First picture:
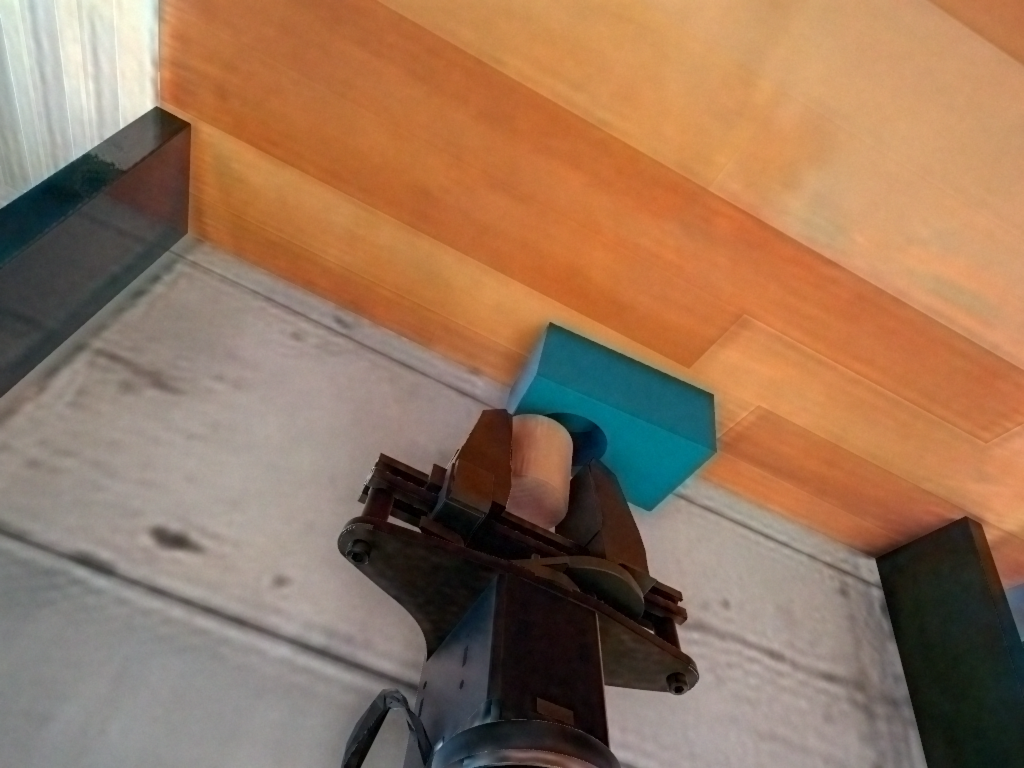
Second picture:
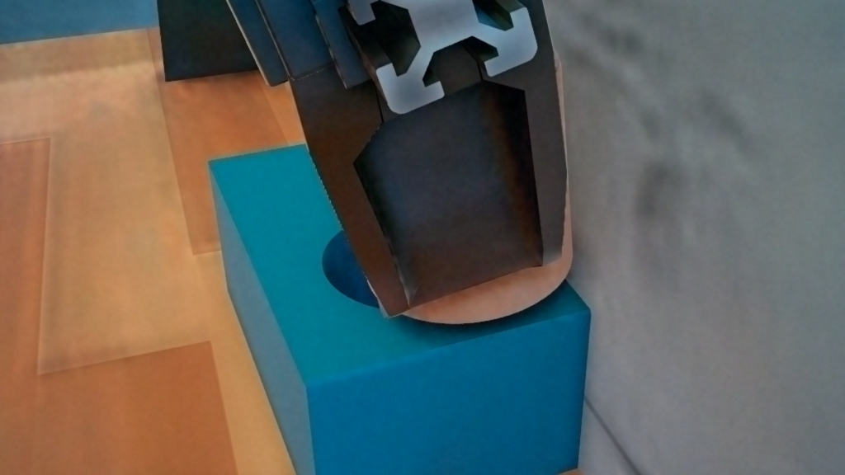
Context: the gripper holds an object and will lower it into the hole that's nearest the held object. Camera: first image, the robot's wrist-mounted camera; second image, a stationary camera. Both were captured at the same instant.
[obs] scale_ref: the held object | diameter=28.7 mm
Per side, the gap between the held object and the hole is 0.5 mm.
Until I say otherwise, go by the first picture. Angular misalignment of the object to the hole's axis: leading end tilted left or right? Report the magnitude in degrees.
3.2 degrees left

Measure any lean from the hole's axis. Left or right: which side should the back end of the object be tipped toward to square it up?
Left

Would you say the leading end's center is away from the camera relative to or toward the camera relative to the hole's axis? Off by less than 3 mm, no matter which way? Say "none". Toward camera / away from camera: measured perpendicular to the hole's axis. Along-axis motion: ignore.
none

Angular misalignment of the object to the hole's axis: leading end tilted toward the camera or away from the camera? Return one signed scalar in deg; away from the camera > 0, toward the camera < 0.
5.7

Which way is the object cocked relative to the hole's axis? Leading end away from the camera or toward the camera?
away
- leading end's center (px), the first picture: x=533, y=442
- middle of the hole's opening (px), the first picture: x=566, y=440
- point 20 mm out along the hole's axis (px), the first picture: x=558, y=484
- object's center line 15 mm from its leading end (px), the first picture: x=528, y=473
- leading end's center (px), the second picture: x=468, y=262
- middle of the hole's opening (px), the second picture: x=420, y=255
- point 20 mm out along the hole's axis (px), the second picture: x=417, y=134
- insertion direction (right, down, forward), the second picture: [0.02, 0.86, 0.51]
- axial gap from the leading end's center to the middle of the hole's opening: 4.6 mm
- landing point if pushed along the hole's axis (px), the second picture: x=468, y=289
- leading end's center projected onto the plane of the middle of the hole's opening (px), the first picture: x=535, y=433
